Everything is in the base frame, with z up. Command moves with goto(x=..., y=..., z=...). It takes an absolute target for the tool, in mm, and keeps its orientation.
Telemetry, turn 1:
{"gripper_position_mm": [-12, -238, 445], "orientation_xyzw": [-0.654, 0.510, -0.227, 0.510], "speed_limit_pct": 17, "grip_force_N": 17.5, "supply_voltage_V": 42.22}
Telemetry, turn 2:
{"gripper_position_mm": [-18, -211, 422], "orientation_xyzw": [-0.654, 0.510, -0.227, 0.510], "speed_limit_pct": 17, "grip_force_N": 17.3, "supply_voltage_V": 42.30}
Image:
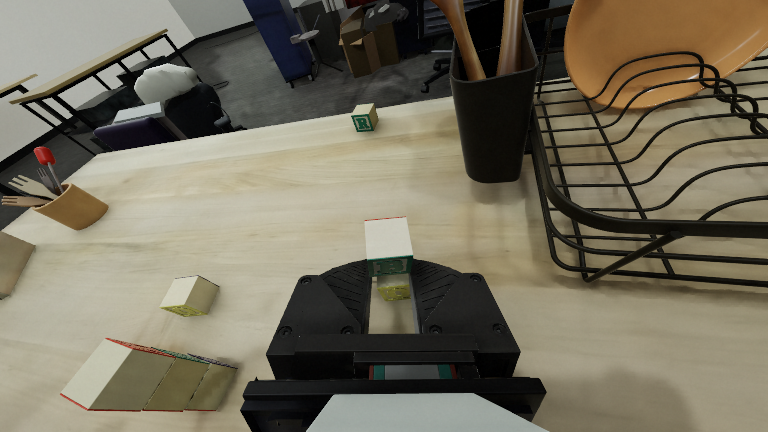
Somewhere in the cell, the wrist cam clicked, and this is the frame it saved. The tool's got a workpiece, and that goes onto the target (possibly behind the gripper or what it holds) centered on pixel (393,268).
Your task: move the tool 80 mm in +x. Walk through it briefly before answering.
Now at [-18, -211, 422]
Move by [80, 0, 0]
x: -18 + 80 = 62
y: -211 + 0 = -211
z: 422 + 0 = 422
Final answer: goto(x=62, y=-211, z=422)

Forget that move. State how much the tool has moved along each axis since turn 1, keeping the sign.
[-6, 27, -23]

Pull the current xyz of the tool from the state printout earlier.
[-18, -211, 422]
